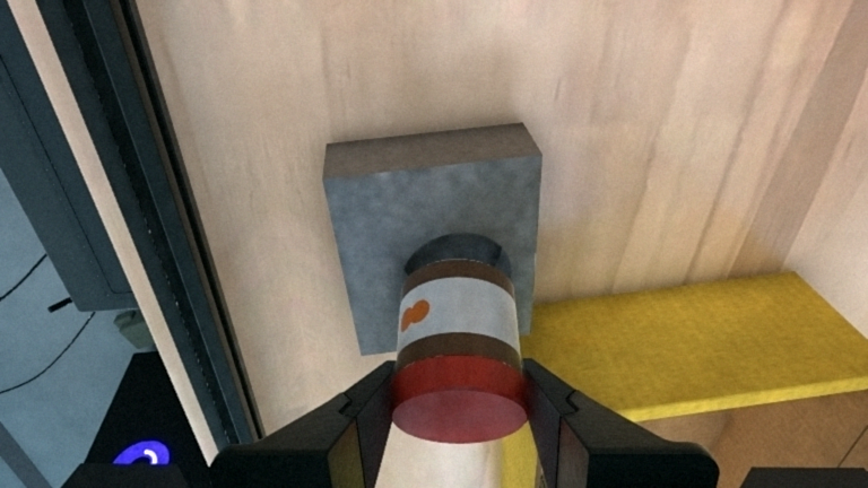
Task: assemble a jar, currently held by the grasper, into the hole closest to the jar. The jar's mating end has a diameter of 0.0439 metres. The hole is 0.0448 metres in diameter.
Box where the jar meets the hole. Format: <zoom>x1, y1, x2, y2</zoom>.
<zoom>250, 100, 590, 440</zoom>
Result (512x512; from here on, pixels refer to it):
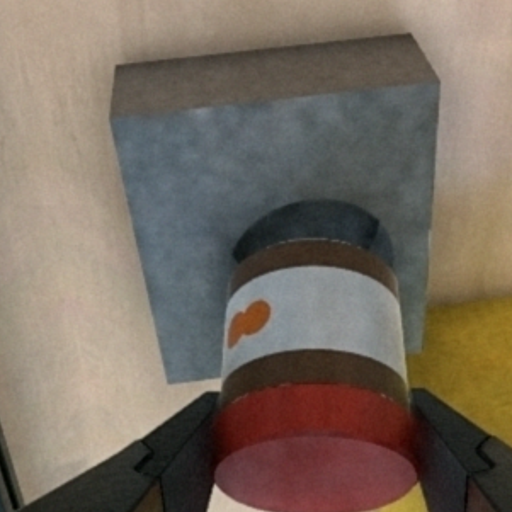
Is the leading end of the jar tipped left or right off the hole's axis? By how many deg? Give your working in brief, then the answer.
Leading end at [312, 286]
50 mm back along its center line: [314, 471]
If it were straight, that would be at [347, 443]
The difference has a component of 39.1 px left
At about 4.64 px/mm, that's 39.1 / 4.64 = 8.4 mm
Its tail end leans asin(8.4 / 50) = 10° that way, so its leading end points right
Final answer: Right, 10°
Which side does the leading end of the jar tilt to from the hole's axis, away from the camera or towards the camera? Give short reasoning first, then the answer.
If it were straight, the jar would be seen about 42° from end-on
It's seen about 54° from end-on
Its tail end leans 54 - 42 = 12° away from the camera, so its leading end points towards the camera
Final answer: Towards
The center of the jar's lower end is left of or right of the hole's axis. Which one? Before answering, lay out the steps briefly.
Leading end at [312, 286], hole at [312, 267]
Gap along the axis ≈ 7.8 mm
Pushed straight in, it lands at [308, 267]
Its miss has a component of 3.8 px left
Scale that way ≈ 3.71 px/mm
Offset = 3.8 / 3.71 = 1.0 mm
Final answer: Left
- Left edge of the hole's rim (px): [231, 285]
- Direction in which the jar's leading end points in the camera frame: [0.02, -0.76, 0.65]
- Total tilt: 15°
